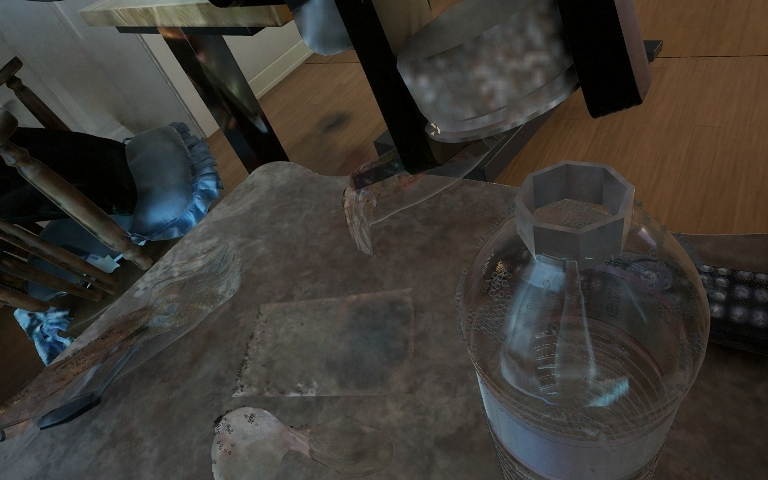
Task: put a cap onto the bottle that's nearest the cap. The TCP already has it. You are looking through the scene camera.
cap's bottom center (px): x=504, y=92
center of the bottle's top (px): x=571, y=194
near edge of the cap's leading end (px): x=499, y=135
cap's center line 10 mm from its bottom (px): x=483, y=38
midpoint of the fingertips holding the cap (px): x=522, y=131
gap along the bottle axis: 31 mm
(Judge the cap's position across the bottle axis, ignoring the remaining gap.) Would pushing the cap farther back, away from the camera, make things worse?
No
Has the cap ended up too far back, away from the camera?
No
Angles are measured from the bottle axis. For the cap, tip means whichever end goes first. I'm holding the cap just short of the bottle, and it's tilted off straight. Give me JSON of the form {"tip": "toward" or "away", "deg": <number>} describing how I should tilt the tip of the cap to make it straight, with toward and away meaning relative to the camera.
{"tip": "away", "deg": 5.1}
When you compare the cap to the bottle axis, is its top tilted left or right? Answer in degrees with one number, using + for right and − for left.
-14.0
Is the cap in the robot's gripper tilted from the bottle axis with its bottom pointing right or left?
right
